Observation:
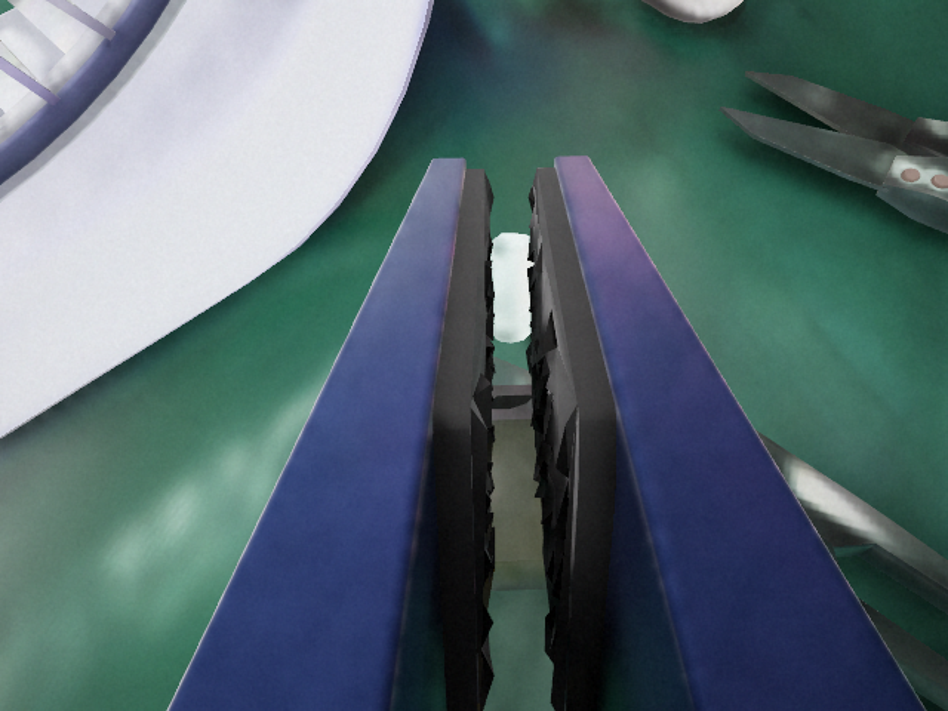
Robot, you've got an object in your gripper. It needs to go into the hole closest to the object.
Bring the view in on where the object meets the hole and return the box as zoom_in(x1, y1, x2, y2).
zoom_in(410, 150, 720, 460)
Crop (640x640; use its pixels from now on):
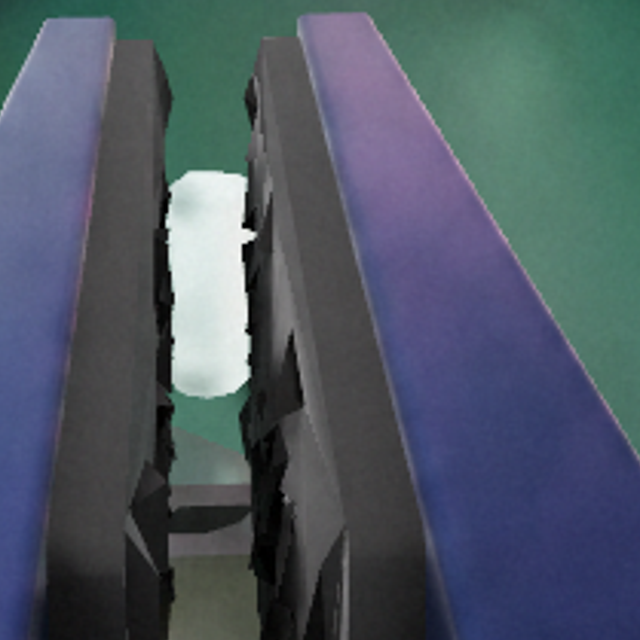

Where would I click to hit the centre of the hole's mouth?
(210, 519)

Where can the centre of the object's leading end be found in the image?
(213, 391)

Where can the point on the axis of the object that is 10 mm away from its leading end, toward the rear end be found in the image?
(212, 228)

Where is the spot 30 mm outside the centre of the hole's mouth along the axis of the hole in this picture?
(208, 30)

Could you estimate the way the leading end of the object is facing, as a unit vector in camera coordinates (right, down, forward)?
[0.02, 0.88, 0.47]

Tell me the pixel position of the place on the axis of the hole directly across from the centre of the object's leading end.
(209, 378)

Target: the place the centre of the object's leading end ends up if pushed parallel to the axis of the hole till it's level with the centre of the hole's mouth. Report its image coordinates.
(213, 534)

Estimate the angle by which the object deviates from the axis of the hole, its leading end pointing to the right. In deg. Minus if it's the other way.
-0.1

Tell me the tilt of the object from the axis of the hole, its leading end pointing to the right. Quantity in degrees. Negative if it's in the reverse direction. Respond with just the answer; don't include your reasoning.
-0.1

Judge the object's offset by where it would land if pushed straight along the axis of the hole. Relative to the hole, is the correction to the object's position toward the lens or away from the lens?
Away from the lens

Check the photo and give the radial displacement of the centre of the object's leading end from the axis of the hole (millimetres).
2
